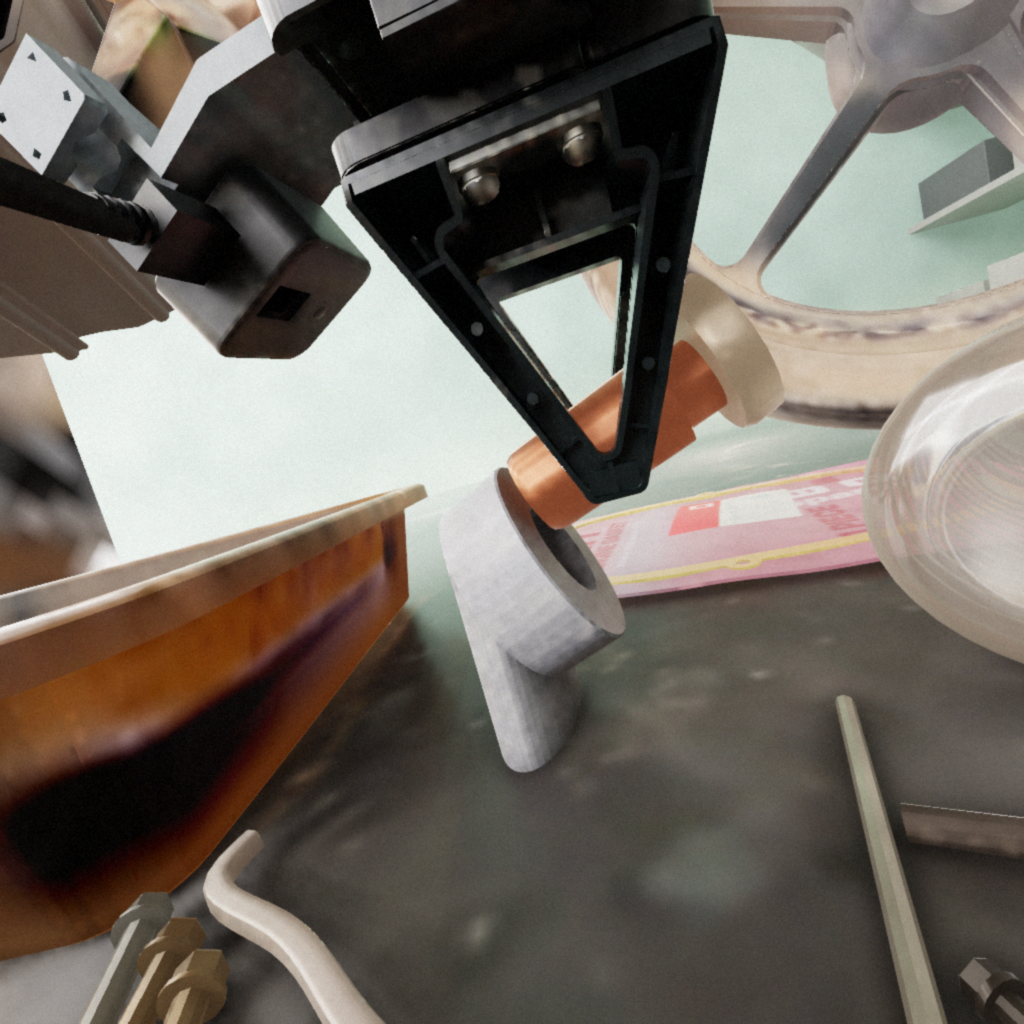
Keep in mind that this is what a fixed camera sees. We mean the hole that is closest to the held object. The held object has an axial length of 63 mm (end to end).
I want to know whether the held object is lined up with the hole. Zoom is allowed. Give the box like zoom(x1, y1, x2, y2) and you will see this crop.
zoom(340, 230, 830, 720)
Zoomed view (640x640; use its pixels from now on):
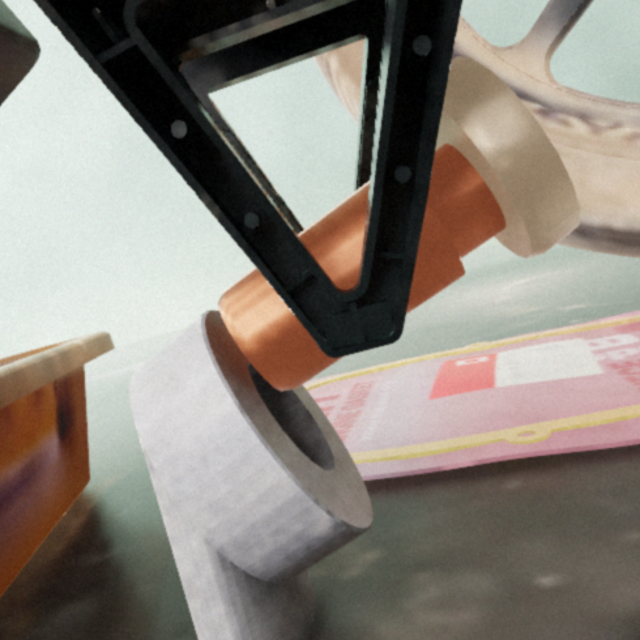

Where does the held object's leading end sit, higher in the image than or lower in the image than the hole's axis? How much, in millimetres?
higher, 17.0 mm

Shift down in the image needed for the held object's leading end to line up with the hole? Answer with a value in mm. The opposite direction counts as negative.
+17.0

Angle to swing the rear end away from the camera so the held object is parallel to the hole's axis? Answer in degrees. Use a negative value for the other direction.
-0.9

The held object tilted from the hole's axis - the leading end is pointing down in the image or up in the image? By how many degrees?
up, 2.8 deg

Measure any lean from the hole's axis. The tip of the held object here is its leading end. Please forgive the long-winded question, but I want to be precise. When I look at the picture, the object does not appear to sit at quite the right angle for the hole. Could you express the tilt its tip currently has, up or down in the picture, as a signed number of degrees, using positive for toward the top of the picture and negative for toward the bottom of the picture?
+2.8°

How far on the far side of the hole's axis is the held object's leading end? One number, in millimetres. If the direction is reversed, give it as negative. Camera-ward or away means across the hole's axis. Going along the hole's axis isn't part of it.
-5.9

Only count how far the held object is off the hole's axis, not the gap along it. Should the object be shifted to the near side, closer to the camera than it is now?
No

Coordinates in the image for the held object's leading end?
[252, 344]

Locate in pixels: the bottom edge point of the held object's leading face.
[286, 393]

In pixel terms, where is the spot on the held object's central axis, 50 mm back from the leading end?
[459, 197]

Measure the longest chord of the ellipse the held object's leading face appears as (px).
118 px

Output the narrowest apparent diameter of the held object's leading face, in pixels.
25 px

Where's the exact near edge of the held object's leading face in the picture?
[239, 349]

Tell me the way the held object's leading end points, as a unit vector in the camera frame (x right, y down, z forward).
[-0.79, 0.56, 0.26]

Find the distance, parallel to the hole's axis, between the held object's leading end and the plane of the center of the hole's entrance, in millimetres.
3.7 mm

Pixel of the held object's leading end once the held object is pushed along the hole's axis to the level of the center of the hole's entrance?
[239, 355]
